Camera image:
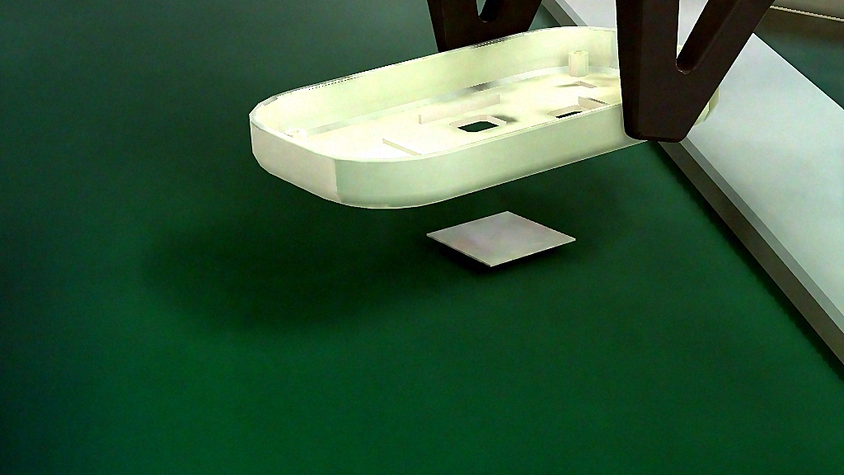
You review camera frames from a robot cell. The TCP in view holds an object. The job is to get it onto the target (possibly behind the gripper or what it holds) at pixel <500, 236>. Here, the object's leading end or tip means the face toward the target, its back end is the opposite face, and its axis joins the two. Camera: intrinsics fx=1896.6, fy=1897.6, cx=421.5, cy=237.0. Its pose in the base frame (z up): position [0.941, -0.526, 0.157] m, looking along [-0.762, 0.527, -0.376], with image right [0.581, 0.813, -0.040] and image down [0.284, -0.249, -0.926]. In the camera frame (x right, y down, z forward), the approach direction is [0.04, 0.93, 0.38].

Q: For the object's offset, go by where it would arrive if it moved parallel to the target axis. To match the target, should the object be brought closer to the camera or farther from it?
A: Farther

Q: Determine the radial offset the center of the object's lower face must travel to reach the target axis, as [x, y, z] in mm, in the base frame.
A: [-1.2, 2.7, 0.0]

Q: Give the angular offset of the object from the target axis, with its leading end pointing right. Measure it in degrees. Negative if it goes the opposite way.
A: 1

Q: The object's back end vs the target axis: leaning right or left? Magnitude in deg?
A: left, 1°

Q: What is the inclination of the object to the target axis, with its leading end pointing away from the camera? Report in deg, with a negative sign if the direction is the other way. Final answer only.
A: -1

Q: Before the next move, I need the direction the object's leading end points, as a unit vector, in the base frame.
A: [0.01, 0.00, -1.00]

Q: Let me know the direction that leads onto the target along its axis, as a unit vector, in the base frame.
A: [0.00, 0.00, -1.00]

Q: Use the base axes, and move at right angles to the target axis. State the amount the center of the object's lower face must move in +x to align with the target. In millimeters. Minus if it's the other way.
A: -1

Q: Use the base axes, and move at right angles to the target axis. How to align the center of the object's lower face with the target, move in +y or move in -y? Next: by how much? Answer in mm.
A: +y, 3 mm

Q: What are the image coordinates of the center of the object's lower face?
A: (490, 137)

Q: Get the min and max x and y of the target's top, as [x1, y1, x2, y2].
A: [425, 209, 574, 265]

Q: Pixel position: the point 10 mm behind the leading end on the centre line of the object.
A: (488, 91)

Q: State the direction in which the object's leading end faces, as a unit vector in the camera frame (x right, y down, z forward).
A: [0.05, 0.93, 0.36]

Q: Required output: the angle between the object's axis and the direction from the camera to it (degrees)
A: 72°

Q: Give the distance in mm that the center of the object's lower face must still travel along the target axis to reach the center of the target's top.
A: 23 mm

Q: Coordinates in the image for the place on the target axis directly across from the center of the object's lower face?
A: (497, 133)

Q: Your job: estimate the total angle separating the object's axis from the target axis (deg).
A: 1°
